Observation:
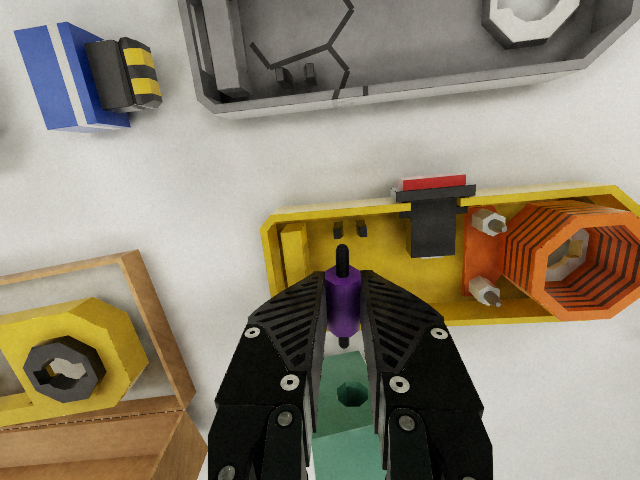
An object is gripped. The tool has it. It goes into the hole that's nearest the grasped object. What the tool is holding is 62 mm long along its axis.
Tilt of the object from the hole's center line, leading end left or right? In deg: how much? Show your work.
Leading end at (344, 345)
50 mm back along its center line: (342, 268)
If it were straight, that would be at (336, 258)
The difference has a component of 4.9 px right
At about 2.13 px/mm, that's 4.9 / 2.13 = 2.3 mm
Its tail end leans asin(2.3 / 50) = 3° that way, so its leading end points left
=> 3 degrees left
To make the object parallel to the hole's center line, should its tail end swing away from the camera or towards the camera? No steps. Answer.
Away
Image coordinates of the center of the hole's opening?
(352, 393)
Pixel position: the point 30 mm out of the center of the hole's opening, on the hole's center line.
(348, 348)
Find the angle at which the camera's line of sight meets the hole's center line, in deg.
45
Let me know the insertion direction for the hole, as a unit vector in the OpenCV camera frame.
[0.09, 0.96, 0.28]
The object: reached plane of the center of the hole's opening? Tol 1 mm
No
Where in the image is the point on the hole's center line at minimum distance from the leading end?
(348, 345)
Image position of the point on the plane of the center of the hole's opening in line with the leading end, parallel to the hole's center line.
(348, 394)
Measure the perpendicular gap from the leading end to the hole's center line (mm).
2.4
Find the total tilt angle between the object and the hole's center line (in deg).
13
